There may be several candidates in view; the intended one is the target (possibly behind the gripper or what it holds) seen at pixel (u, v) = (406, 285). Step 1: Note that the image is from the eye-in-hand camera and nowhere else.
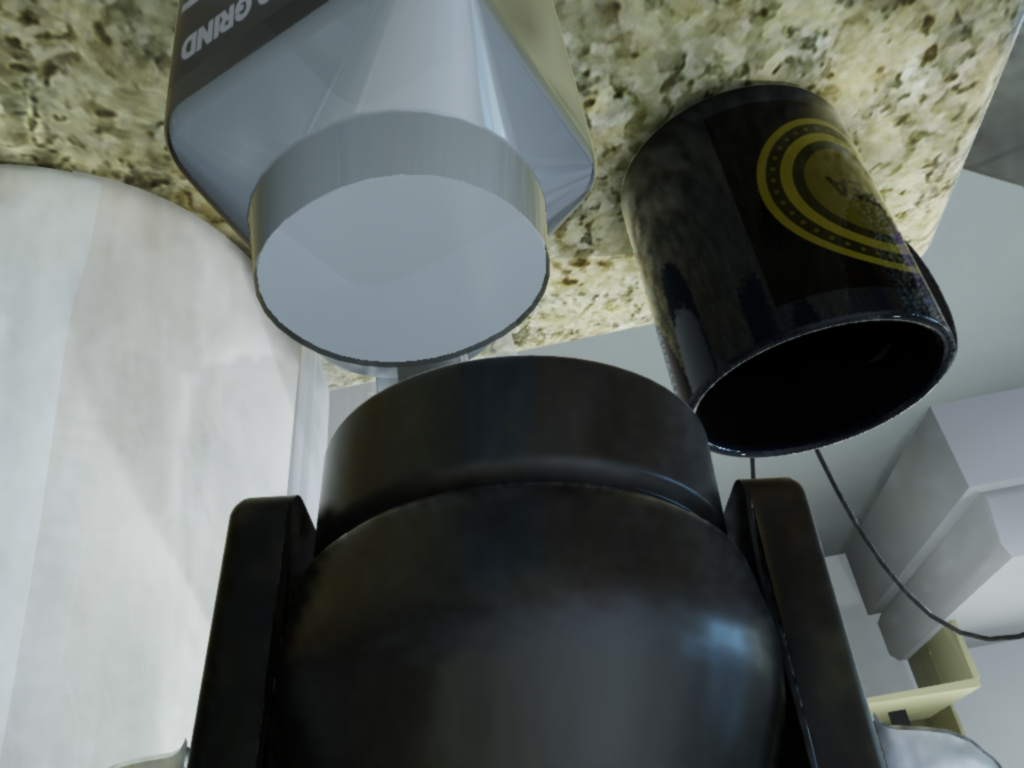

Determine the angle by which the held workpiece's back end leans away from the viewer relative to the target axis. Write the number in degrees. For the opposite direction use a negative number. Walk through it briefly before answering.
If it were straight, the held workpiece would be seen about 64° from end-on
It's seen about 59° from end-on
Its back end leans 64 - 59 = 5° toward the viewer, so its leading end points away from the viewer
Final answer: -5
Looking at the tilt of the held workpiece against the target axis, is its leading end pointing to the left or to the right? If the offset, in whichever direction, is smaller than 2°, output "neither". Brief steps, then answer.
Leading end at [516, 470]
30 mm back along its center line: [531, 718]
If it were straight, that would be at [557, 721]
The difference has a component of 26.9 px to the left
At about 9.5 px/mm, that's 26.9 / 9.5 = 2.8 mm
Its back end leans asin(2.8 / 30) = 5° that way, so its leading end points to the right
Final answer: Right
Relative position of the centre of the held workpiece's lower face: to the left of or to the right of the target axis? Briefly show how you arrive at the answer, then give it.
Leading end at [516, 470], target at [406, 285]
Gap along the axis ≈ 31.4 mm
Pushed straight on, it lands at [485, 277]
Its miss has a component of 79.2 px to the right
Scale that way ≈ 6.94 px/mm
Offset = 79.2 / 6.94 = 11.4 mm
Final answer: Right
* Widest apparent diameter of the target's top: 298 px
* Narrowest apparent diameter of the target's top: 190 px
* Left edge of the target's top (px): [257, 303]
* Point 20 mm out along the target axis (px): [418, 403]
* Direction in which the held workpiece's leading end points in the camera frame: [-0.05, -0.80, 0.60]
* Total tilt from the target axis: 7°
